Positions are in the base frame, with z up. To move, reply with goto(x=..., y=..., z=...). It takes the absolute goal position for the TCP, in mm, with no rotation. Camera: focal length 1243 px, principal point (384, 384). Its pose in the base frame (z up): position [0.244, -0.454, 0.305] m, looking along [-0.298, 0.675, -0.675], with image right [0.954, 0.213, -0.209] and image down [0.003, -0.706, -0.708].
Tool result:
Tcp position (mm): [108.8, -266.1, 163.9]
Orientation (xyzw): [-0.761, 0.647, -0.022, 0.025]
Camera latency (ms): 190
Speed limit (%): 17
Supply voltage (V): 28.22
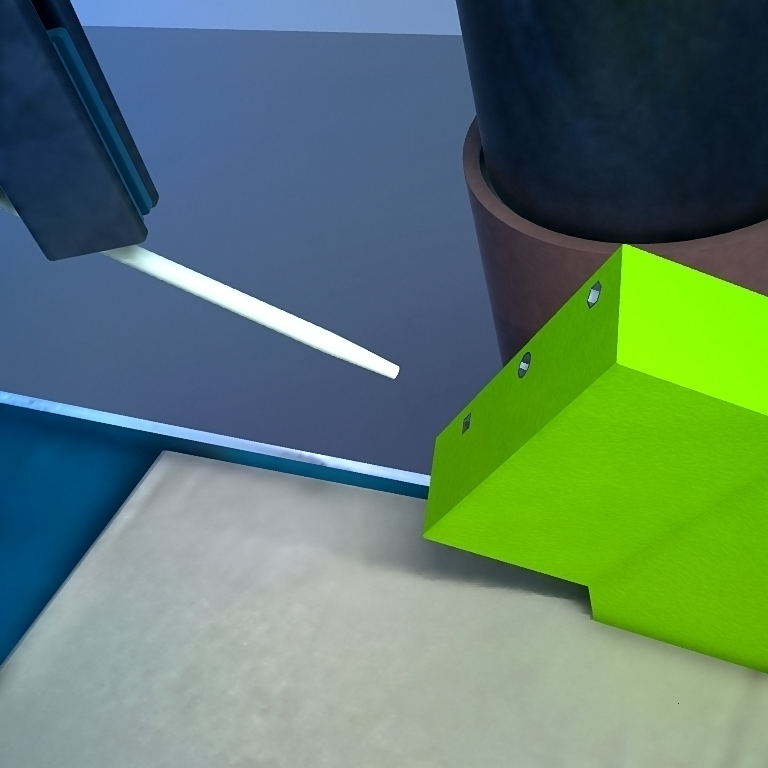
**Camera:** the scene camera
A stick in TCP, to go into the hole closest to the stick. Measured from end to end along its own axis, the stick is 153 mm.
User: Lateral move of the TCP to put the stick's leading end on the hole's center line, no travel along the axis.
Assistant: goto(x=113.7, y=-260.1, z=172.4)
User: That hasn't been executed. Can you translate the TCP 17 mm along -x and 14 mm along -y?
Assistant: goto(x=91.8, y=-280.1, z=163.9)
